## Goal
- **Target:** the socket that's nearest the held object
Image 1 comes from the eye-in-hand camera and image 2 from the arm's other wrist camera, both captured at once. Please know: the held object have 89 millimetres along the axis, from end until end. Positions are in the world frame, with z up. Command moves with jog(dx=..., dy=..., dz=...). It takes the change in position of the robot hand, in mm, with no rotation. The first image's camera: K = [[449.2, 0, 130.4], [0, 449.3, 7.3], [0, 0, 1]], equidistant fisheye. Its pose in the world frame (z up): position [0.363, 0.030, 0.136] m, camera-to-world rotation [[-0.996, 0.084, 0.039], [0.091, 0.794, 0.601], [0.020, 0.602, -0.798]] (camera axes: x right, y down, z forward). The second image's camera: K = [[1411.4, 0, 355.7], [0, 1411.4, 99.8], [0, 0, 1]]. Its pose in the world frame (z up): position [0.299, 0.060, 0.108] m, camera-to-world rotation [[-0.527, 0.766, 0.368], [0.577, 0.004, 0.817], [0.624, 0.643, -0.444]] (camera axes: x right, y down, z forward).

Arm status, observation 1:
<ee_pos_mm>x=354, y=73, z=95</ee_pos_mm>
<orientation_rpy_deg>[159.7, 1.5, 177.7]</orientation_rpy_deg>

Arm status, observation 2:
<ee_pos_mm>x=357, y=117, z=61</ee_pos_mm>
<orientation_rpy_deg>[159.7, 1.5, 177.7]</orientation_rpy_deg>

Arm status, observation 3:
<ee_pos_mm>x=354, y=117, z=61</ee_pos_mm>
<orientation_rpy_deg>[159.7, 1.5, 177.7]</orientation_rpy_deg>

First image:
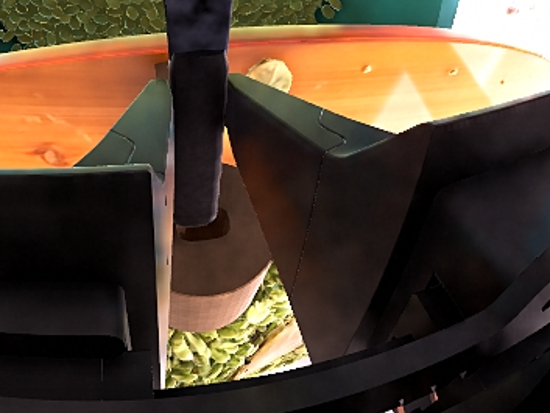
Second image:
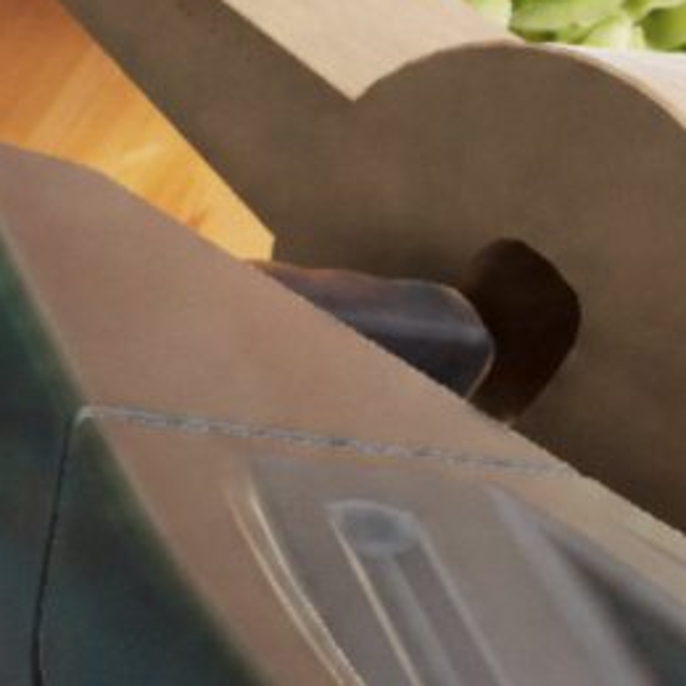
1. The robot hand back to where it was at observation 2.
jog(dx=3, dy=0, dz=0)

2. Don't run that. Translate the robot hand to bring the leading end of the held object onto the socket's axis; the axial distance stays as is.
jog(dx=-3, dy=0, dz=0)
